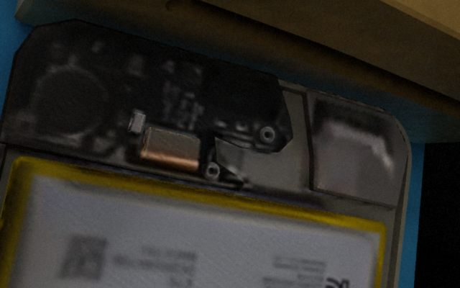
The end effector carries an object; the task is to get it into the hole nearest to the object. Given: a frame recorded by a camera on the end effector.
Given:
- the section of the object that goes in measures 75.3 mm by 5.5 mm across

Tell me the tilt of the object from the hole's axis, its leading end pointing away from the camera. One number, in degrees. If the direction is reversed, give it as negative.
+1

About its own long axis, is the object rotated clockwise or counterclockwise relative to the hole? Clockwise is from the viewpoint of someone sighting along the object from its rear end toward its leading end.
counterclockwise

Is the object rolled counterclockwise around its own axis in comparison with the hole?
yes

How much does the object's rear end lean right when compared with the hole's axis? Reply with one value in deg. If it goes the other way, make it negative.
-1

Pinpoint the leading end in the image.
(248, 69)

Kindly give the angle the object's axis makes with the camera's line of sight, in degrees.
73

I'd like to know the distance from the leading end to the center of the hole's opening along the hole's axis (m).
0.0018

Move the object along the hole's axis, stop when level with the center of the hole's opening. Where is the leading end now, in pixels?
(250, 60)

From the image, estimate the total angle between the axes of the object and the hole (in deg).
1
